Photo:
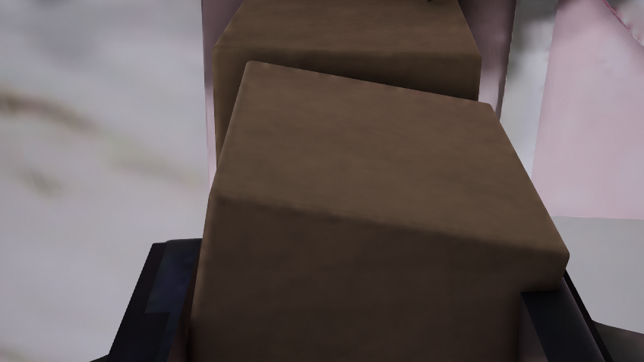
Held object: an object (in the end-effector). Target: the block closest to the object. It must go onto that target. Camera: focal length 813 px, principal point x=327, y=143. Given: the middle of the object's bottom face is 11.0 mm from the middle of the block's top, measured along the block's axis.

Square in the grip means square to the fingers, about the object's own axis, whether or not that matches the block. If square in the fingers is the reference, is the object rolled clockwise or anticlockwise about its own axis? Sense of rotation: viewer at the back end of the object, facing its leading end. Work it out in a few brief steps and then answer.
Across its leading end, its midline runs from x=226, y=188 to x=456, y=227
Square in the fingers, that would run from x=226, y=214 to x=459, y=201
So it's rolled about 15° clockwise
Answer: clockwise

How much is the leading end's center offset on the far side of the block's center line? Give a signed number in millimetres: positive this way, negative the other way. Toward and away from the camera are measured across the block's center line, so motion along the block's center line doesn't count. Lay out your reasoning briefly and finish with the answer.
Leading end at x=342, y=207, block at x=342, y=184
Gap along the axis ≈ 11.0 mm
Pushed straight on, it lands at x=344, y=181
Its miss has a component of 3.8 px nearer to the camera
Scale that way ≈ 4.76 px/mm
Offset = 3.8 / 4.76 = 0.8 mm
Answer: -0.8

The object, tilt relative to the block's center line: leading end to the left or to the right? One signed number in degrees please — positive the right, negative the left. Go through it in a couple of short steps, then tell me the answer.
Leading end at x=342, y=207
30 mm back along its center line: x=347, y=306
If it were straight, that would be at x=335, y=303
The difference has a component of 11.6 px to the right
At about 6.99 px/mm, that's 11.6 / 6.99 = 1.7 mm
Its back end leans asin(1.7 / 30) = 3° that way, so its leading end points to the left
Answer: -3

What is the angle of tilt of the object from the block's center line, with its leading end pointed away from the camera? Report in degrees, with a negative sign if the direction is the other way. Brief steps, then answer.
If it were straight, the object would be seen about 27° from end-on
It's seen about 28° from end-on
Its back end leans 28 - 27 = 1° further from the camera, so its leading end points nearer to the camera
Answer: -1

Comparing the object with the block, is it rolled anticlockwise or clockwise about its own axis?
clockwise

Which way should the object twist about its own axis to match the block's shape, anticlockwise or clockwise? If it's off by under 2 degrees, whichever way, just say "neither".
anticlockwise

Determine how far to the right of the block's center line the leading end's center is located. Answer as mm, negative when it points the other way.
0.3

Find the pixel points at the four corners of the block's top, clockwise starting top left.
x=208, y=46, x=484, y=54, x=461, y=307, x=220, y=298

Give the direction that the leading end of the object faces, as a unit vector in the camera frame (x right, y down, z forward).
[0.00, -0.40, 0.92]
